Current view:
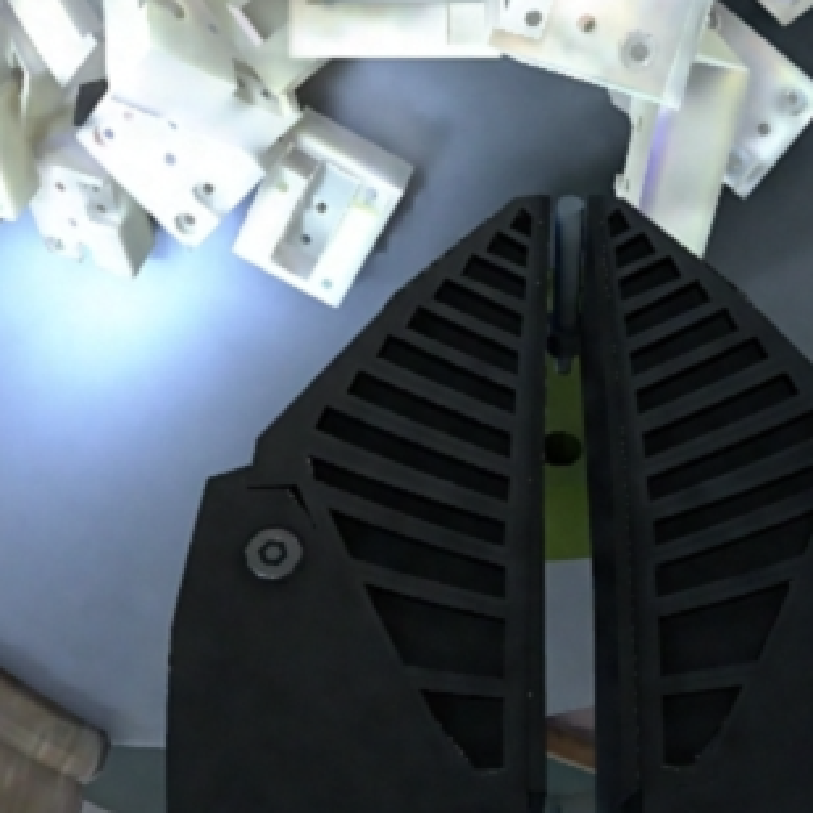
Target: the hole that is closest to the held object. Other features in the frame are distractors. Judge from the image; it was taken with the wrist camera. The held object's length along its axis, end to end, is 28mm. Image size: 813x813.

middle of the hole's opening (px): (560, 448)
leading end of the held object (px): (563, 367)
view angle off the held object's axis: 43°

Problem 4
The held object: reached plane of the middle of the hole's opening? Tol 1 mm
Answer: no
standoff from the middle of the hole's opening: 25 mm
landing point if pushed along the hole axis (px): (557, 479)

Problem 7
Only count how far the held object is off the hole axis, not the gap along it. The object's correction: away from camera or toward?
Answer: Away from the camera.

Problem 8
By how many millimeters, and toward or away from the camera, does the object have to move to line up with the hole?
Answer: 7 mm away from the camera.

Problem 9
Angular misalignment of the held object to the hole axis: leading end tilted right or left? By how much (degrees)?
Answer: 0°

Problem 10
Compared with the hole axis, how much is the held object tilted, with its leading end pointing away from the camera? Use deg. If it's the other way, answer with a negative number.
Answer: 6

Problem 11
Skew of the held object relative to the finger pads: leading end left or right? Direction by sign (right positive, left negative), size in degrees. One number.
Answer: -1
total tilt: 6°
